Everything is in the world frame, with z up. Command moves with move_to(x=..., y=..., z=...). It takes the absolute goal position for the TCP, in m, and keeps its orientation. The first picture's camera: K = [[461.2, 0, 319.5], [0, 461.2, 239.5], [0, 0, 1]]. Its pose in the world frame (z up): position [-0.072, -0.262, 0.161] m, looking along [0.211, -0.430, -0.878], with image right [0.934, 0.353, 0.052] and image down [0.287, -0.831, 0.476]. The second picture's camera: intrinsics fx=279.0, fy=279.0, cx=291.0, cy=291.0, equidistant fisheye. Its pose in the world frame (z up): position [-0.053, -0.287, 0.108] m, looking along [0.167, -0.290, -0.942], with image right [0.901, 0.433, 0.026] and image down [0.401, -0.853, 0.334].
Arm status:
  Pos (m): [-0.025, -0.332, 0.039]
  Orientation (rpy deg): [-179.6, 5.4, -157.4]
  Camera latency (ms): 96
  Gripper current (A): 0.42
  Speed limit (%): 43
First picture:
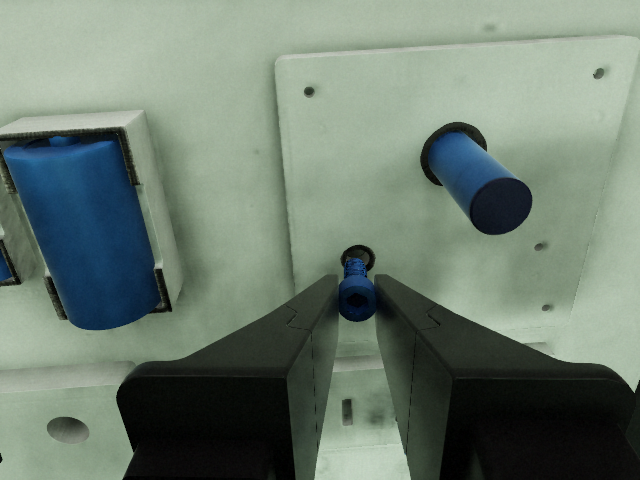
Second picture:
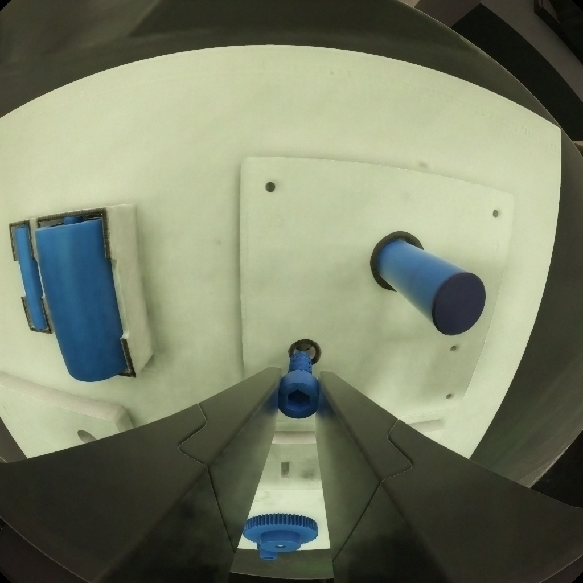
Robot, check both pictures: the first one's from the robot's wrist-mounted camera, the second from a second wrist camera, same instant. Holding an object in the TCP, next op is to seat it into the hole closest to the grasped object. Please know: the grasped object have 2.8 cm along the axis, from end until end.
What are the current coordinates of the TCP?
[-0.025, -0.332, 0.039]
